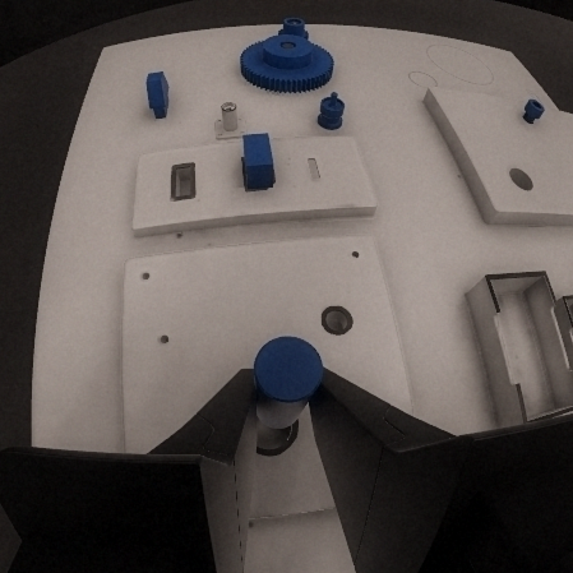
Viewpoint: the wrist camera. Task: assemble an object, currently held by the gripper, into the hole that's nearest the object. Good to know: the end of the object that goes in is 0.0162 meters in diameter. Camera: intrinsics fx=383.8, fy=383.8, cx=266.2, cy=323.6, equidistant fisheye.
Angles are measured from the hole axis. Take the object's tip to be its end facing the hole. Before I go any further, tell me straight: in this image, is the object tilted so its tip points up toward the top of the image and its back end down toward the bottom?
No

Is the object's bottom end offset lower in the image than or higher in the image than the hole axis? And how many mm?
Higher, 6.6 mm

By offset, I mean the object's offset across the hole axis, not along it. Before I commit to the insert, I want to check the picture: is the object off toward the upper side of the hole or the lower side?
It's off toward the upper side in the picture.

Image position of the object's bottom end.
(278, 406)

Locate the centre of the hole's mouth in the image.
(268, 426)

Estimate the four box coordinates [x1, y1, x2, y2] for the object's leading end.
[255, 384, 300, 429]

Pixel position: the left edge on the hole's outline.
(245, 426)

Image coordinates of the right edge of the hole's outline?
(292, 426)

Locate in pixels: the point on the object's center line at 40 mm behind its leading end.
(285, 378)

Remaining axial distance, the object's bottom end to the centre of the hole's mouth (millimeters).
Hard to tell when looking along the axis: probably 0 to 14 mm. A side view would help.

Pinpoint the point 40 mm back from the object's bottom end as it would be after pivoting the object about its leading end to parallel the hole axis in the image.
(283, 385)
